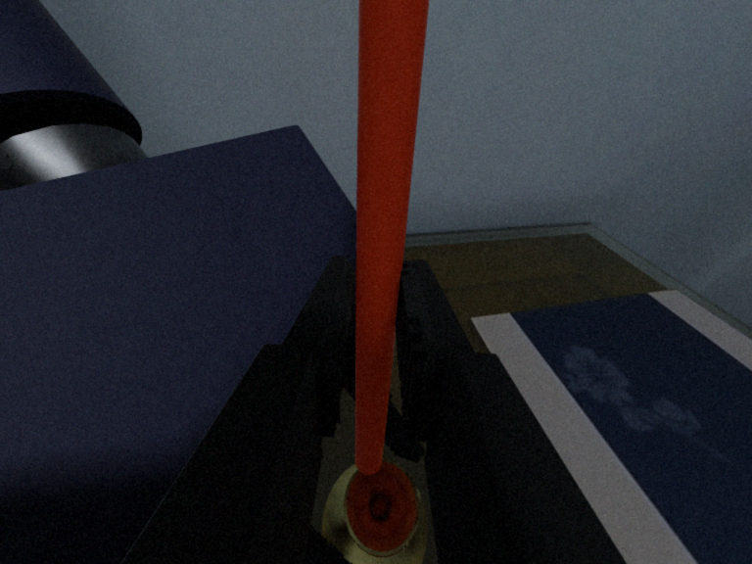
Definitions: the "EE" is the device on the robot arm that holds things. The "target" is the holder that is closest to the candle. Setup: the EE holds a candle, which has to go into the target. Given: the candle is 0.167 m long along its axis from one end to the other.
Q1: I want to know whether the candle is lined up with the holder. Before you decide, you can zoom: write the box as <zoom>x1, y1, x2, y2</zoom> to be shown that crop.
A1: <zoom>230, 324, 470, 564</zoom>
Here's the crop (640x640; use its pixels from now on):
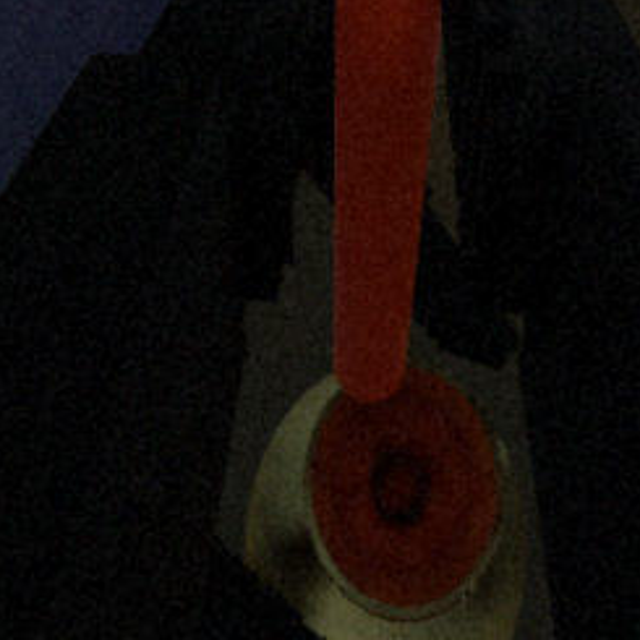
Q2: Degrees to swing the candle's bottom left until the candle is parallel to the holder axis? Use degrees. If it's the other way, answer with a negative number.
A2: 0.2
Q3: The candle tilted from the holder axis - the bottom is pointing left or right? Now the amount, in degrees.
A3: right, 0.2 deg
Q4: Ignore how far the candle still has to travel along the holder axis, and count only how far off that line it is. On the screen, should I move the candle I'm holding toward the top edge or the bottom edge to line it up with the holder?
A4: bottom
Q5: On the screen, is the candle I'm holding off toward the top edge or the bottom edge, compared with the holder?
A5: top
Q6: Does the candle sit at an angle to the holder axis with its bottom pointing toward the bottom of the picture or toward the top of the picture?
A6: down
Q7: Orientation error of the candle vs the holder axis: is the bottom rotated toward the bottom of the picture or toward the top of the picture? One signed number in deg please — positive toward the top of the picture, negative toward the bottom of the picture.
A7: -11.2
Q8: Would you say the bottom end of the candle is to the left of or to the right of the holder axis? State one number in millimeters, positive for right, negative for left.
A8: -6.8
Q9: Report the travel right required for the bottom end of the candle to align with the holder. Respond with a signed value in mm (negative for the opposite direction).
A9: 6.8
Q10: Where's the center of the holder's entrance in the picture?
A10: [404, 474]
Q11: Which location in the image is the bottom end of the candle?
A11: [369, 363]
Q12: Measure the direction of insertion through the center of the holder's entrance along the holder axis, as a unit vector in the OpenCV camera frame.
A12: [-0.05, 0.74, 0.68]
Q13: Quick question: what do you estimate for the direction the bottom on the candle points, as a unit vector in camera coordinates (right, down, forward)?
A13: [-0.04, 0.85, 0.52]
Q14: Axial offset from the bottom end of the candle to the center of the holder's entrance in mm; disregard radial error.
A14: Can't tell exactly from nearly end-on: roughly 14 to 31 mm. A look from the side would settle it.
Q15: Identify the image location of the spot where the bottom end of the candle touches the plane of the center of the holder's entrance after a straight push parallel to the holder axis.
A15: [366, 400]
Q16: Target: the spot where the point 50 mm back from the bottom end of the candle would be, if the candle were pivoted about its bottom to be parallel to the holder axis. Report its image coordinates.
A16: [381, 240]
